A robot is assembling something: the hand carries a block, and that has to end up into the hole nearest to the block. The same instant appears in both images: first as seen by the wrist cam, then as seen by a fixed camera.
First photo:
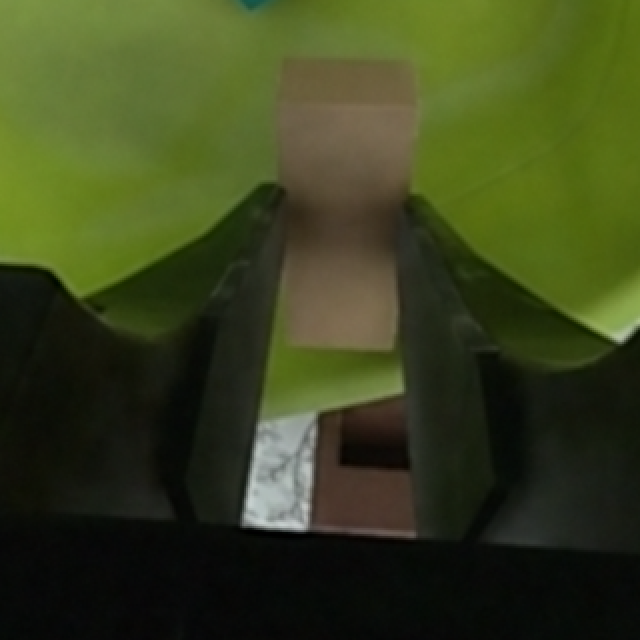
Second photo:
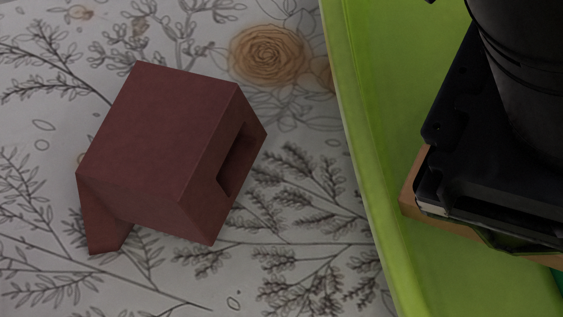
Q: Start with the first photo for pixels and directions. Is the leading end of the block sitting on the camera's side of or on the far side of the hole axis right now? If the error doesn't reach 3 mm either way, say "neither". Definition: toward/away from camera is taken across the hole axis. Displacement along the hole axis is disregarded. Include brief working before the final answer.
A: The first photo: leading end at (340, 322), hole at (381, 440)
The second photo: leading end at (411, 178), hole at (236, 159)
Let g be the gap along the axis, d the offset away from the first photo's camera, and s the offset to the right in the first photo
s ≈ -11.3 mm
In the first photo it looks 24.7 mm out along the axis: 0.33 g + 0.94 d + 0.06 s = 24.7
In the second photo it looks 65.3 mm out along the axis: 0.88 g + 0.44 d - 0.18 s = 65.3
Solving: g = 70.8 mm, d = 2.1 mm
Final answer: neither

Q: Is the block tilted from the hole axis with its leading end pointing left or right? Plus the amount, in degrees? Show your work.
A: Leading end at (340, 322)
50 mm back along its center line: (344, 178)
If it were straight, that would be at (335, 200)
The difference has a component of 8.4 px right
At about 5.05 px/mm, that's 8.4 / 5.05 = 1.7 mm
Its back end leans asin(1.7 / 50) = 2° that way, so its leading end points left
Final answer: left, 2°

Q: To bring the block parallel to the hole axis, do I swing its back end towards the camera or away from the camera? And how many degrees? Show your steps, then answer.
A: If it were straight, the block would be seen about 27° from end-on
It's seen about 34° from end-on
Its back end leans 34 - 27 = 7° away from the camera, so its leading end points towards the camera
Final answer: towards, 7°

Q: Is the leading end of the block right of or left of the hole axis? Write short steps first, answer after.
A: Leading end at (340, 322), hole at (381, 440)
Gap along the axis ≈ 71.0 mm
Pushed straight in, it lands at (344, 432)
Its miss has a component of 36.7 px left
Scale that way ≈ 3.25 px/mm
Offset = 36.7 / 3.25 = 11.3 mm
Final answer: left

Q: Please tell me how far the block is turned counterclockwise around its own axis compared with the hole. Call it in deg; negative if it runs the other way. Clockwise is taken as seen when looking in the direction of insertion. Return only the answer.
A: 1

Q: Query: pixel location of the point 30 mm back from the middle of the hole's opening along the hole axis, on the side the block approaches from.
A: (383, 400)

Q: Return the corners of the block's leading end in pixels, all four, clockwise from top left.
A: (290, 294), (392, 299), (393, 352), (285, 347)

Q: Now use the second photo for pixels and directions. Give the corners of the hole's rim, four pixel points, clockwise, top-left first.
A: (244, 120), (257, 141), (229, 198), (215, 178)

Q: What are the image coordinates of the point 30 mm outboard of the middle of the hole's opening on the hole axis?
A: (302, 177)

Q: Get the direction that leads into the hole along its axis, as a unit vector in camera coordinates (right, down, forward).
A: [-0.87, -0.22, 0.45]

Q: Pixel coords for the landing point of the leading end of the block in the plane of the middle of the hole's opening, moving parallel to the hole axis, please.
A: (249, 137)
